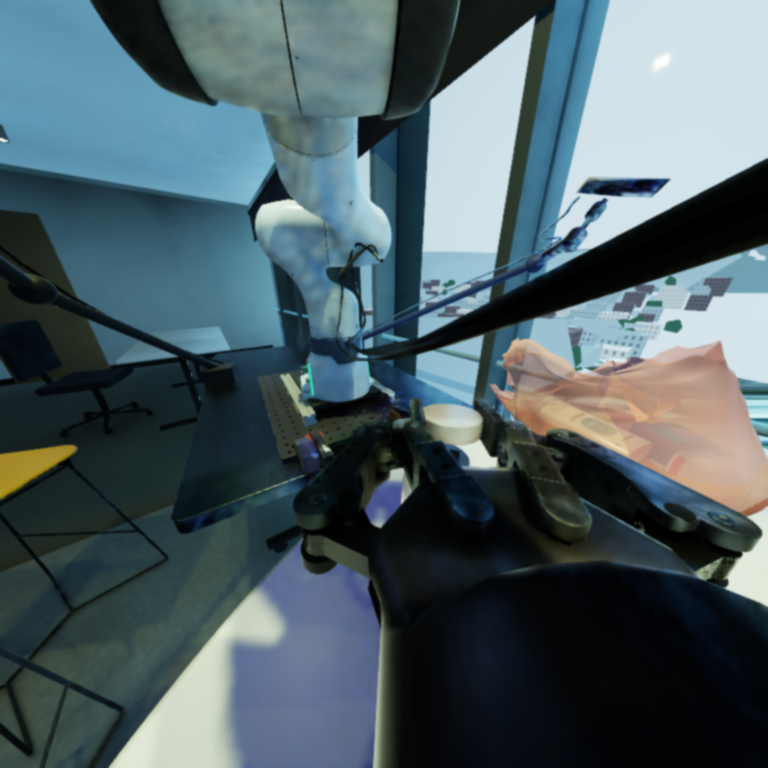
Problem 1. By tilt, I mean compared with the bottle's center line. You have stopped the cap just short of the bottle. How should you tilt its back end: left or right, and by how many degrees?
Right, 2.9°
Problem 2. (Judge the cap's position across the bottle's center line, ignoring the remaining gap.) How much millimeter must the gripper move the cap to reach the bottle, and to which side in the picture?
1.1 mm to the left
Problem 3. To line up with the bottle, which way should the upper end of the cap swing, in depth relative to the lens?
Toward the lens
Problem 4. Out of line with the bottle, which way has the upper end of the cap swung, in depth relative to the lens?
Away from the lens
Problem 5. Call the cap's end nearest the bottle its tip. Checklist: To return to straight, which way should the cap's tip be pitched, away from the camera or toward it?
The tip should be pitched 7.3° away from the camera.
